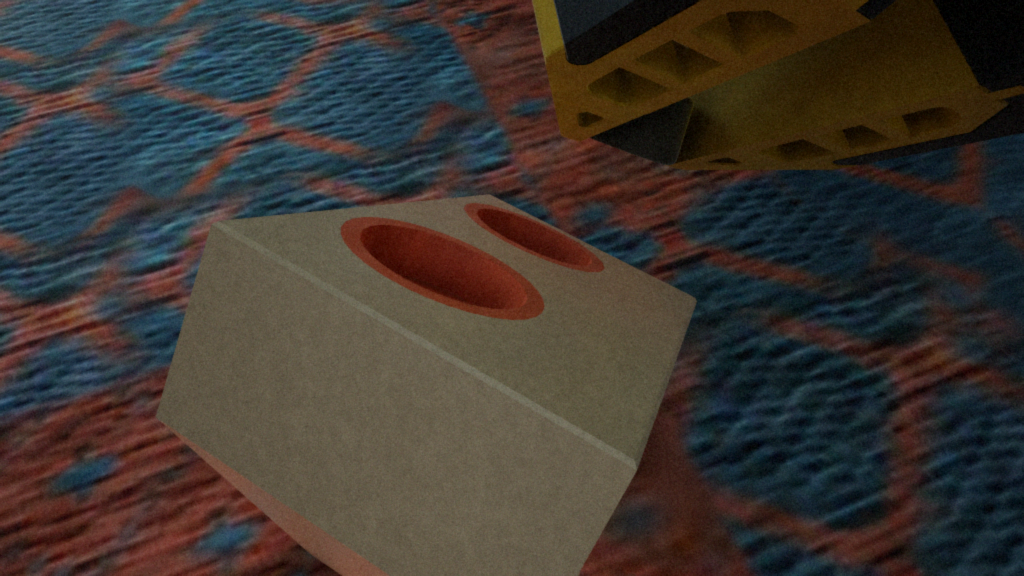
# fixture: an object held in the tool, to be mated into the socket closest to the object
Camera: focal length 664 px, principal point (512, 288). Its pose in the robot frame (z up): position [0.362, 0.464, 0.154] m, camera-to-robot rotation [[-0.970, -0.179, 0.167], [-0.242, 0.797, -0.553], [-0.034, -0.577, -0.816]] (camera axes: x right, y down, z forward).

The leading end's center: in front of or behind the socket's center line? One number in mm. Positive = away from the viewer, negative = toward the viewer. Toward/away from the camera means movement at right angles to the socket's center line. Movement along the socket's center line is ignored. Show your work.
Leading end at (616, 145), socket at (534, 236)
Gap along the axis ≈ 23.9 mm
Pushed straight in, it lands at (569, 246)
Its miss has a component of 4.9 px away from the viewer
Scale that way ≈ 0.95 px/mm
Offset = 4.9 / 0.95 = 5.2 mm
So: 5.2
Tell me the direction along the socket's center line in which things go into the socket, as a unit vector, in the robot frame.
[0.27, 0.63, -0.73]
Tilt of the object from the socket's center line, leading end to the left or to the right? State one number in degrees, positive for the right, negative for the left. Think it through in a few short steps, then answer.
Leading end at (616, 145)
10 mm back along its center line: (634, 99)
If it were straight, that would be at (637, 100)
The difference has a component of 3.1 px to the left
At about 4.85 px/mm, that's 3.1 / 4.85 = 0.6 mm
Its back end leans asin(0.6 / 10) = 3° that way, so its leading end points to the right
So: 3
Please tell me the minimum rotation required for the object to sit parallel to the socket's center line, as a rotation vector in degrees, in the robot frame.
[0, -3, -2]
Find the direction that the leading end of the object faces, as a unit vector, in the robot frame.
[0.21, 0.63, -0.74]
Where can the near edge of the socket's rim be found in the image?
(527, 248)
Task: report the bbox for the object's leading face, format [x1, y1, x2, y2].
[559, 124, 673, 167]
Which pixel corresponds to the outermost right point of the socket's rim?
(592, 262)
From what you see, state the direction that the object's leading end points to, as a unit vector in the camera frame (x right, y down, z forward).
[-0.33, 0.90, 0.29]
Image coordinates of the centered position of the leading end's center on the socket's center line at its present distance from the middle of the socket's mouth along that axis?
(582, 131)
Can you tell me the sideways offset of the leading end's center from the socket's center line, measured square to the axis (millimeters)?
9.3 mm
